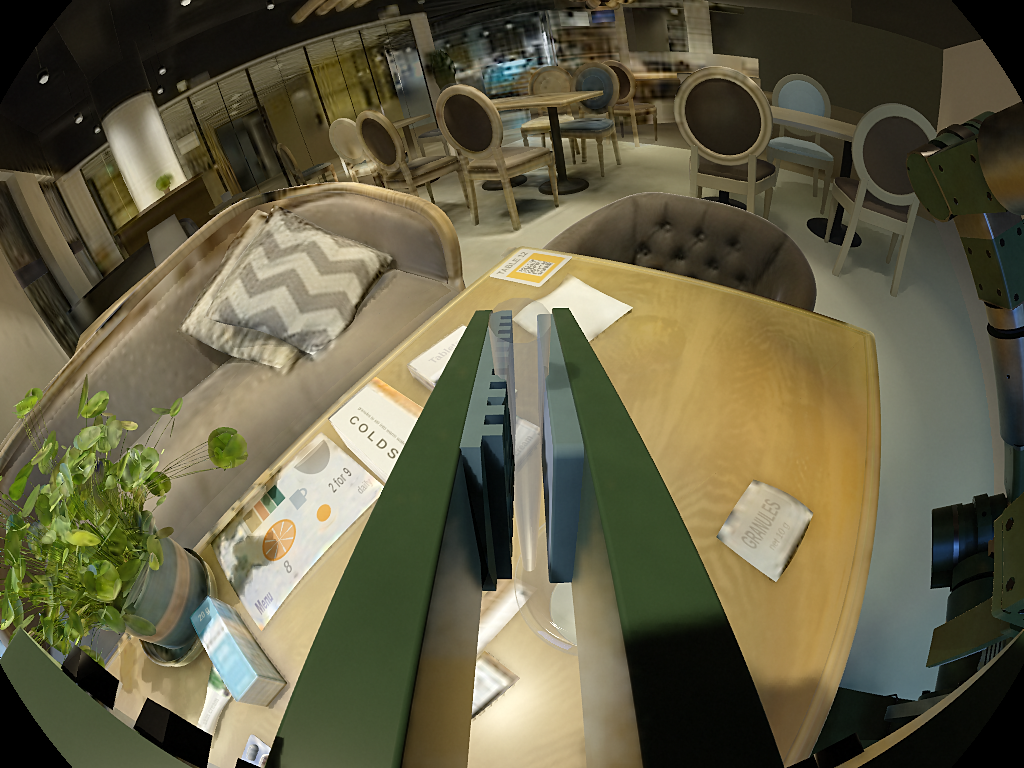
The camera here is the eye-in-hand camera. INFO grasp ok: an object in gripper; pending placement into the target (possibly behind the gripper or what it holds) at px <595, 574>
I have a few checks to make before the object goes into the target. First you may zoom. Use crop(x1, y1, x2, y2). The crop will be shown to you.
crop(270, 348, 690, 768)
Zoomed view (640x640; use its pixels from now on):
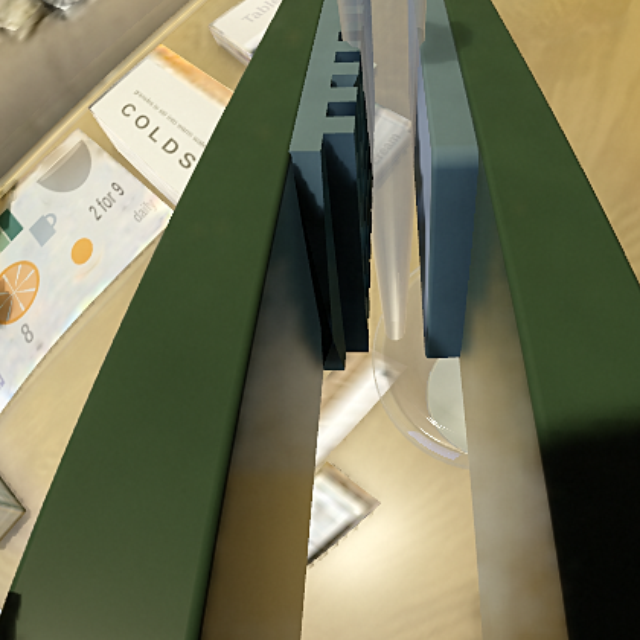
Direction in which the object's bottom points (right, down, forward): [0.04, 0.56, 0.83]
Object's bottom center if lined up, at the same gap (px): [496, 339]

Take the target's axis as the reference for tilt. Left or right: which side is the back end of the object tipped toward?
Right

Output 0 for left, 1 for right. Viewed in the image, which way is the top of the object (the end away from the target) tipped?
1
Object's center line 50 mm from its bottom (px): [394, 306]
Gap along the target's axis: 7 mm
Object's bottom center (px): [395, 330]
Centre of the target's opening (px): [496, 344]

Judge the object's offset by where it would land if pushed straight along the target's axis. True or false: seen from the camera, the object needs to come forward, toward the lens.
True

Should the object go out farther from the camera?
No
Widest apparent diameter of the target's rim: 180 px
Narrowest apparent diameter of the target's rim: 165 px

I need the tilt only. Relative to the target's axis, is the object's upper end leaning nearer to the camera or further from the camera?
Nearer

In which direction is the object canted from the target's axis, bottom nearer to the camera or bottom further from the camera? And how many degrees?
Further, 12 degrees
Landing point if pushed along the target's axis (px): [397, 336]
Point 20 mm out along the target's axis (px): [496, 327]
